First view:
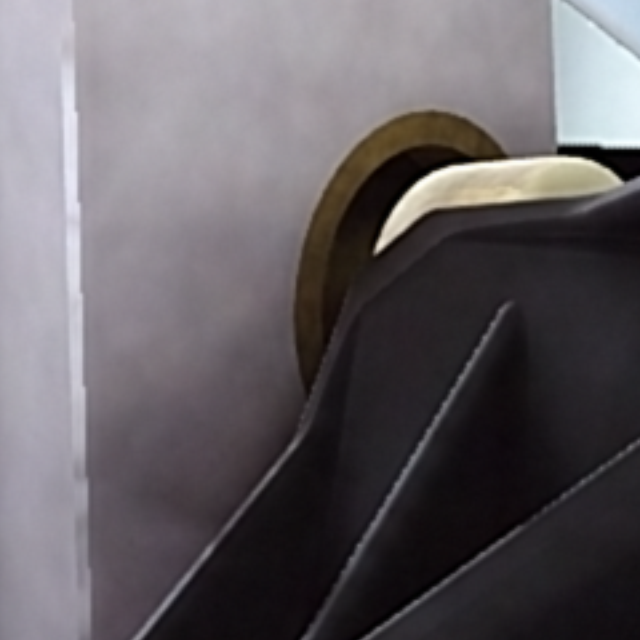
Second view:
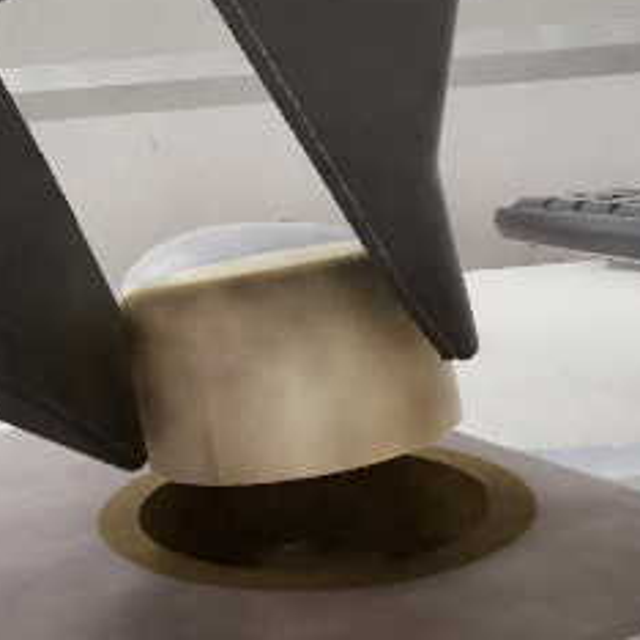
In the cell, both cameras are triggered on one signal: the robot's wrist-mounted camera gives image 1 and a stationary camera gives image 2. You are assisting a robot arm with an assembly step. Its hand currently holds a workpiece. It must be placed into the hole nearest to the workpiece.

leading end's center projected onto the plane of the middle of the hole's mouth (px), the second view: (309, 502)
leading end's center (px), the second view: (303, 438)
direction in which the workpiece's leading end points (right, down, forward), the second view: [0.18, 0.98, -0.06]
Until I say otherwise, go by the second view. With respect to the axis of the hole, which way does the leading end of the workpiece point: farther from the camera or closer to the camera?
closer
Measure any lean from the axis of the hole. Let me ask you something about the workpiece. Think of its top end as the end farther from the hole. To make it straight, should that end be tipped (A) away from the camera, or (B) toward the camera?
B
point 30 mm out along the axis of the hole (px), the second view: (283, 186)
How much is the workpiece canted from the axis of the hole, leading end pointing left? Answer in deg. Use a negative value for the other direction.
-6
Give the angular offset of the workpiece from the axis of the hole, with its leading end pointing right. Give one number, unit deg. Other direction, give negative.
6
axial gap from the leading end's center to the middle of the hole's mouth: 6.2 mm
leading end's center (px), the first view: (468, 303)
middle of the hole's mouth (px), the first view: (428, 293)
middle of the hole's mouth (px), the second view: (311, 500)
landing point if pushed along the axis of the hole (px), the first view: (426, 298)
